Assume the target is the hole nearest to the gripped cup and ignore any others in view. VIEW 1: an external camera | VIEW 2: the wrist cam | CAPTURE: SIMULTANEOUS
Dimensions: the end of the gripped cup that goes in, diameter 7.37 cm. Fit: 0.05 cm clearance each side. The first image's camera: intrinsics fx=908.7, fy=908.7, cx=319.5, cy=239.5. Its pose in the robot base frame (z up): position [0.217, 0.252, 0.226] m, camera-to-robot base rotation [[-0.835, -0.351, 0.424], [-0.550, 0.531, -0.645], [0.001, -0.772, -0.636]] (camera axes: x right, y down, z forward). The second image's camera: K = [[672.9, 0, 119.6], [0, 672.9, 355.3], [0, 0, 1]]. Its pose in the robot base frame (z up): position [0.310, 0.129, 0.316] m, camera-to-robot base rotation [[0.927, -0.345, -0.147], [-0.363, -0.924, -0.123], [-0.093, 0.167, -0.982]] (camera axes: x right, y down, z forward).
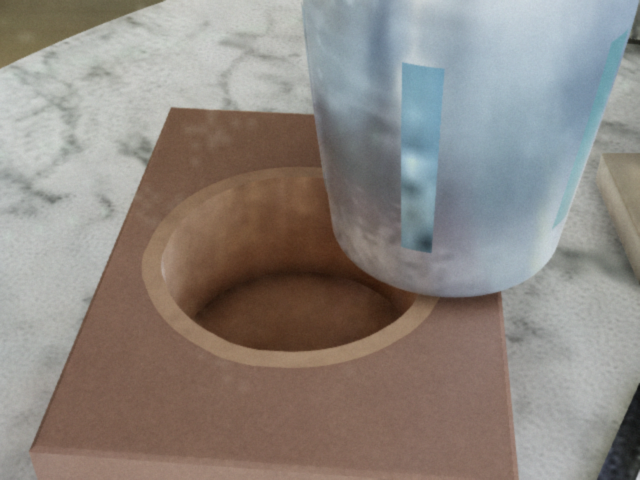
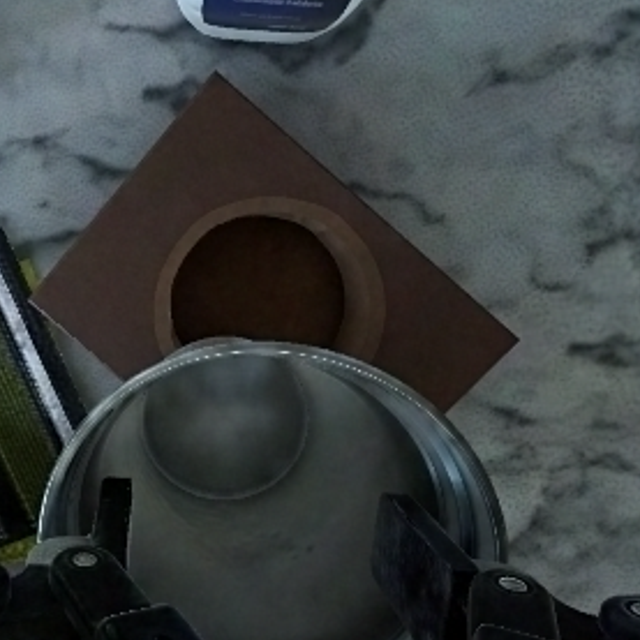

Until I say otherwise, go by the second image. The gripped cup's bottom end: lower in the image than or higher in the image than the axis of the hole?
lower
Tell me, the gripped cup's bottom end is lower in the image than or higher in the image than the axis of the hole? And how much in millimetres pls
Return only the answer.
40.9 mm lower
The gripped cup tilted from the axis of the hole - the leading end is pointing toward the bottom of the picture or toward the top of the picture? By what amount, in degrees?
0°
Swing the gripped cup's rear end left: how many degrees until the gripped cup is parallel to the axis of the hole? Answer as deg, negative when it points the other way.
1
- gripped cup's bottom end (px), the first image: (441, 227)
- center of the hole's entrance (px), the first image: (295, 254)
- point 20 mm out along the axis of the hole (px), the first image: (294, 197)
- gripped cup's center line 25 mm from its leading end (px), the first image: (448, 155)
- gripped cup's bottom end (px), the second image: (224, 417)
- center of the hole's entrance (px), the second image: (267, 312)
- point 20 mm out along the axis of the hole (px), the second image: (274, 318)
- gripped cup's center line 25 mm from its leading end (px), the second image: (229, 436)
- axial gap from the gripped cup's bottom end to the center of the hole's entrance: 0.6 mm
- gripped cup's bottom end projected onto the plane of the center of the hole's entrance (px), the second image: (224, 417)
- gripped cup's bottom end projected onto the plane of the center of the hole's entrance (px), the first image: (440, 229)
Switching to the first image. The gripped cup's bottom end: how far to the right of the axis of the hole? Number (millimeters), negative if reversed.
41.1
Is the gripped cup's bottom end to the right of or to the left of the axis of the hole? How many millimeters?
41.1 mm right
